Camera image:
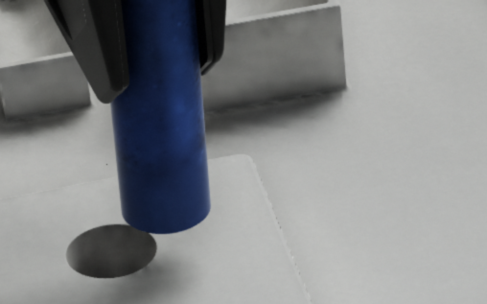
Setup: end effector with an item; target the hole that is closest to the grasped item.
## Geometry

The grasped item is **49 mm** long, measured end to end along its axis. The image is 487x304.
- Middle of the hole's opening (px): [111, 250]
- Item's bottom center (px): [166, 210]
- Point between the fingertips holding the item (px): [166, 79]
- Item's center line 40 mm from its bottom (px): [148, 14]
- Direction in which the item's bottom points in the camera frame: [0.08, 0.80, 0.60]
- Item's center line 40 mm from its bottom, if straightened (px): [143, 14]
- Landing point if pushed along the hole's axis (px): [171, 254]
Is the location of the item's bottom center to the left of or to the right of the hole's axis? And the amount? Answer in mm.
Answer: Right, 10.7 mm
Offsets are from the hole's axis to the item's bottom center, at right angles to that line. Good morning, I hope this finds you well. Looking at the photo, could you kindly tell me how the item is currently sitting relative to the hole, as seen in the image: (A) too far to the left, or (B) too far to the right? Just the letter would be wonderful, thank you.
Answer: B
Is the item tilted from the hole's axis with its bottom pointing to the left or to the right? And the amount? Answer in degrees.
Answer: Left, 1°
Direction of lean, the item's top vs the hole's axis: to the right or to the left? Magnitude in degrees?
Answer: Right, 1°
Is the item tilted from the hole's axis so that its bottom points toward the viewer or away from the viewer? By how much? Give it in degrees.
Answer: 0°
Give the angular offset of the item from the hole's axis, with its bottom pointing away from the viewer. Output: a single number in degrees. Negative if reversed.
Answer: 0
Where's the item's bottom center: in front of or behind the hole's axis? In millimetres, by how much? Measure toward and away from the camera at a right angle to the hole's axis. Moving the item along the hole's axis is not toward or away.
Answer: In front, 3.8 mm
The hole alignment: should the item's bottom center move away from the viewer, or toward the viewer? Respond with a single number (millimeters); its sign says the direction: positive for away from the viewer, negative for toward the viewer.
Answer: 3.8
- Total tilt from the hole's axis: 1°
